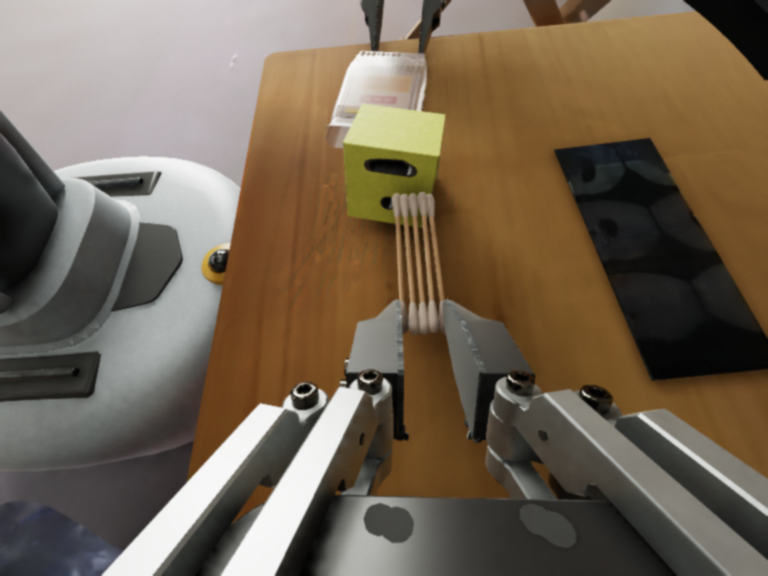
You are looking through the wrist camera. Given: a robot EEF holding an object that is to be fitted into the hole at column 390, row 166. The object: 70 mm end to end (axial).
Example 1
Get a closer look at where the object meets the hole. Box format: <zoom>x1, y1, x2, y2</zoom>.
<zoom>290, 100, 540, 350</zoom>
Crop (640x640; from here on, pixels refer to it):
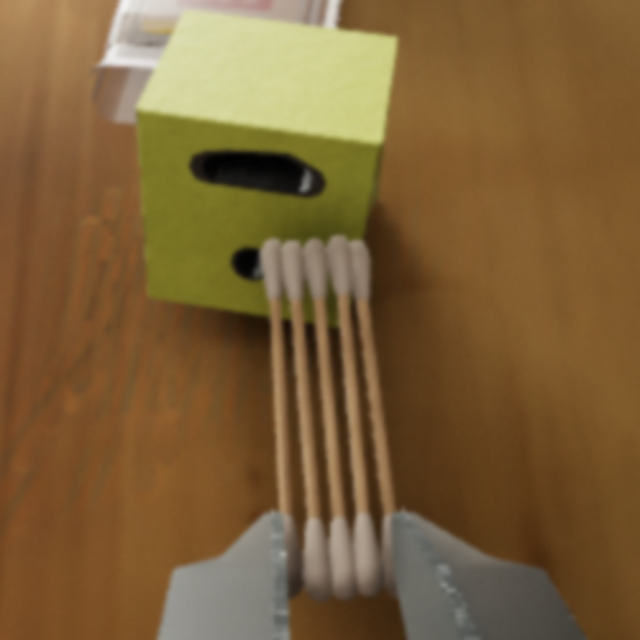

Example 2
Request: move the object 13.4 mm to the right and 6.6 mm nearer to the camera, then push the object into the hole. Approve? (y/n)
No. That move goes the wrong way. Tilt the object's tail end 14° to the left and 12° nearer to the camera, pivoting on its leading end. Shift the object 13.4 mm to the left and 6.6 mm nearer to the camera. Then guide it straight in.
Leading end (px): [313, 238]
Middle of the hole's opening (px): [257, 169]
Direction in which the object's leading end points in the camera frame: [-0.03, -0.92, 0.39]
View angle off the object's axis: 51°
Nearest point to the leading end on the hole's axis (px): [251, 190]
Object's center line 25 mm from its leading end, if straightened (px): [294, 328]
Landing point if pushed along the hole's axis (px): [317, 217]
